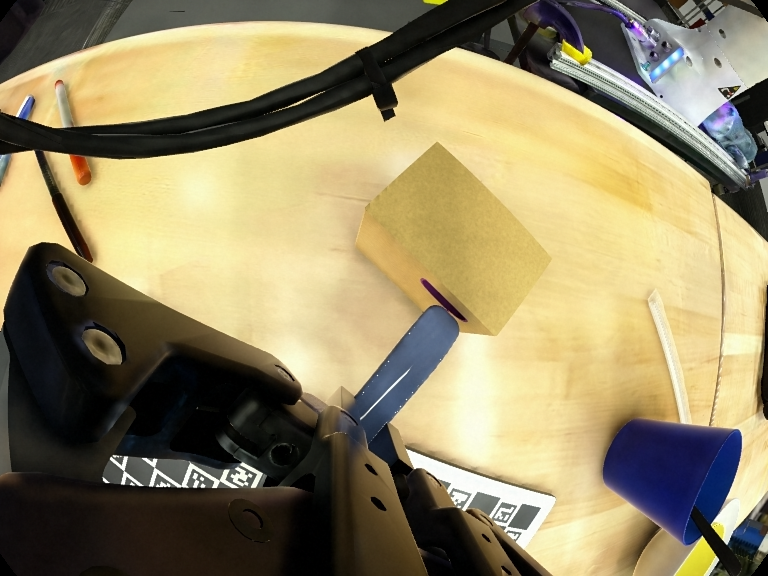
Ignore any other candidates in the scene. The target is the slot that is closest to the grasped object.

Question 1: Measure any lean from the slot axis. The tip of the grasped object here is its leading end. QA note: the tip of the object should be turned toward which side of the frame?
Right

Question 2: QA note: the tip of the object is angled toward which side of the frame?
Left

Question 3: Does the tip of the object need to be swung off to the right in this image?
Yes.

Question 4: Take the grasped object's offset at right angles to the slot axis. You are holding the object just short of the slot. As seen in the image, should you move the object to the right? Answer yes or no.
No

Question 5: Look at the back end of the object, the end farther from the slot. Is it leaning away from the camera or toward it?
Toward it

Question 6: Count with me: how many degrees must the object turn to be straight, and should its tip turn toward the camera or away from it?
9 degrees, toward the camera.

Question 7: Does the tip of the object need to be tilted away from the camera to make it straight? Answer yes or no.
no
